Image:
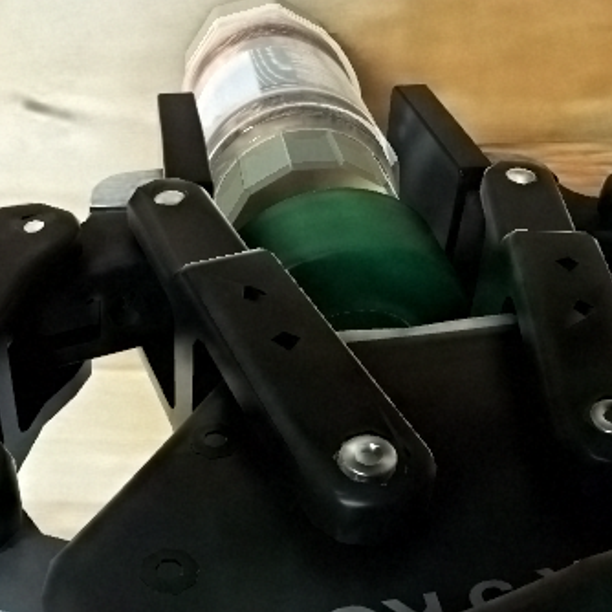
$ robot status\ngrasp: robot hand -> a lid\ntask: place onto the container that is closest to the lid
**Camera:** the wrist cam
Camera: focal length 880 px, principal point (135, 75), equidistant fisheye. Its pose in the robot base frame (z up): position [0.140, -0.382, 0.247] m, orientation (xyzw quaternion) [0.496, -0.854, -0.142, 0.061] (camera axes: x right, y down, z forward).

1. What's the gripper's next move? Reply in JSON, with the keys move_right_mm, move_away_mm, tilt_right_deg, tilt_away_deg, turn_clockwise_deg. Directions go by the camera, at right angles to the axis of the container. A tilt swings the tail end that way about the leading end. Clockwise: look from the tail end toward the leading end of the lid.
{"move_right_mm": 0.0, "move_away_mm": -2.2, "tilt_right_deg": 0, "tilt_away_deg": -9, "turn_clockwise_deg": 0}
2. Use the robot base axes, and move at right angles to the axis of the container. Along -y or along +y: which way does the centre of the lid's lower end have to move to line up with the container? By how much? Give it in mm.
-y, 0.4 mm
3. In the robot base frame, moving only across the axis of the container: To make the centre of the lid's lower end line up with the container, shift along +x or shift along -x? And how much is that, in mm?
+x, 2.2 mm
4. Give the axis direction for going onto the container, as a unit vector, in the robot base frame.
[0.00, 0.00, -1.00]
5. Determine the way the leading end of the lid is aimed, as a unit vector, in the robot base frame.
[0.15, -0.03, -0.99]
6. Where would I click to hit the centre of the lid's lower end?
(325, 285)
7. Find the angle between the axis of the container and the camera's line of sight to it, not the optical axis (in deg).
31°
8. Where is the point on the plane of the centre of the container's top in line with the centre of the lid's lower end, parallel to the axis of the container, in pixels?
(318, 260)
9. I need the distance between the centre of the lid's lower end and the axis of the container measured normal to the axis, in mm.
2.2 mm
